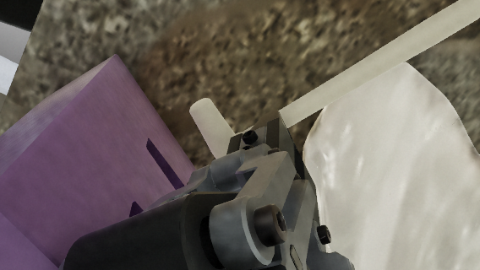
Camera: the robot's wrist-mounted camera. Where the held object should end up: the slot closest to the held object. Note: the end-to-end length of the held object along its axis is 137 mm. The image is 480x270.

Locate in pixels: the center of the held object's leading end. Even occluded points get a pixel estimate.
(216, 159)
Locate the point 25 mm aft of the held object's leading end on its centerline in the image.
(263, 131)
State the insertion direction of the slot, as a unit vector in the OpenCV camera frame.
[-0.87, 0.47, 0.17]
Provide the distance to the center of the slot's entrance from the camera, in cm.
17.3 cm
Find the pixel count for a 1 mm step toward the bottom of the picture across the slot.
2.1
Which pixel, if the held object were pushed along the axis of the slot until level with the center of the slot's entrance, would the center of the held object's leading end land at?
(176, 181)
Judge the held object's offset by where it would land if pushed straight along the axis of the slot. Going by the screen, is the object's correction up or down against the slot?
The correction is down on the screen.
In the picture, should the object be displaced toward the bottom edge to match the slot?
Yes
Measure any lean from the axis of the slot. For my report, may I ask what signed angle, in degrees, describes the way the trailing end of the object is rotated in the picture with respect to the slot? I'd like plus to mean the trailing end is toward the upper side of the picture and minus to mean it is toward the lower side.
+2°
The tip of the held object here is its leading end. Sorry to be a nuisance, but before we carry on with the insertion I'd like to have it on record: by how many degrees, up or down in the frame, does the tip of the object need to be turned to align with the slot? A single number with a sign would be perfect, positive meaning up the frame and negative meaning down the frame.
+2°
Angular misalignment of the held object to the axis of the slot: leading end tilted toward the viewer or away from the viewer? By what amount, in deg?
4 degrees toward
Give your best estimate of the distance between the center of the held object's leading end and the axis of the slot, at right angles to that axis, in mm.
3.3
